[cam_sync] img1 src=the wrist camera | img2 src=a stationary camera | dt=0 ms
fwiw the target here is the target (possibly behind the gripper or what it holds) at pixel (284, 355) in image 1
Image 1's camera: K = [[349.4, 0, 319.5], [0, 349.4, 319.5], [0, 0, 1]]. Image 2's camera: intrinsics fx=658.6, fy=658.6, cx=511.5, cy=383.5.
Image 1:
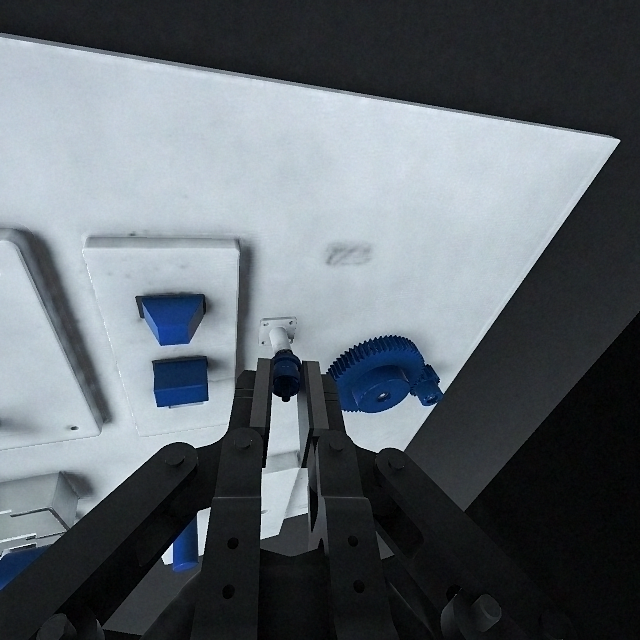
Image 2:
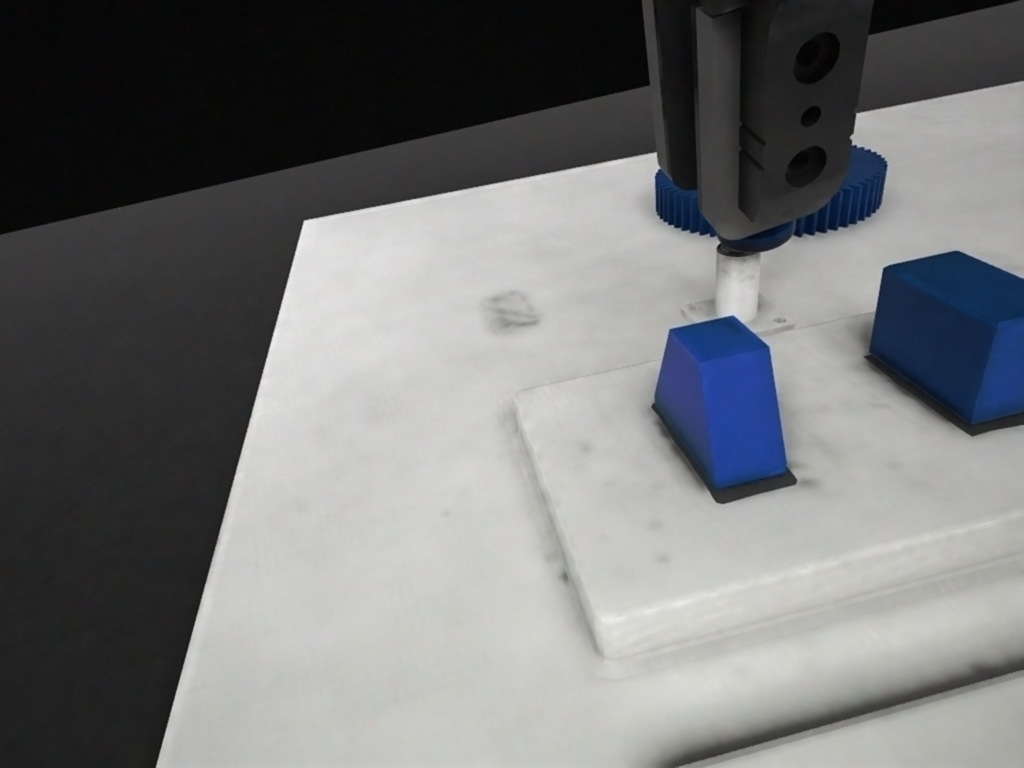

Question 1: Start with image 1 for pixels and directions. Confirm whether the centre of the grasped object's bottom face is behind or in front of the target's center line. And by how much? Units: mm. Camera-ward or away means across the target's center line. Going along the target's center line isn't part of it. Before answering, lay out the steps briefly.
Image 1: leading end at (285, 364), target at (284, 355)
Image 2: leading end at (754, 231), target at (738, 245)
Let g be the gap along the axis, d the offset away from image 1's camera, and s the offset to the right in image 1
s ≈ -0.6 mm
In image 1 it looks 3.8 mm out along the axis: 0.78 g + 0.63 d = 3.8
In image 2 it looks 2.8 mm across the axis (right is positive): 0.71 d - 0.7 s = 2.8
Solving: g = 2.2 mm, d = 3.4 mm
Answer: Behind, 3.4 mm
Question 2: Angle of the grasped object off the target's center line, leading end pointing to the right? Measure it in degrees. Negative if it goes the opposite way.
9
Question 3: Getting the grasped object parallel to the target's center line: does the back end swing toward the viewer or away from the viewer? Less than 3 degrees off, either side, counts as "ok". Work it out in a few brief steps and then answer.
If it were straight, the grasped object would be seen about 52° from end-on
It's seen about 41° from end-on
Its back end leans 52 - 41 = 11° toward the viewer, so its leading end points away from the viewer
Answer: Away
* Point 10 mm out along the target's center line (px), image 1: (288, 373)
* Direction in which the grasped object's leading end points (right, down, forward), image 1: [-0.10, -0.56, 0.83]
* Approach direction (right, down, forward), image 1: [-0.28, -0.68, 0.68]
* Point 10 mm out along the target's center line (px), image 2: (741, 195)
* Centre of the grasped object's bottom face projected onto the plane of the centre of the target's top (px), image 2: (754, 241)
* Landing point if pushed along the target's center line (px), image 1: (284, 360)
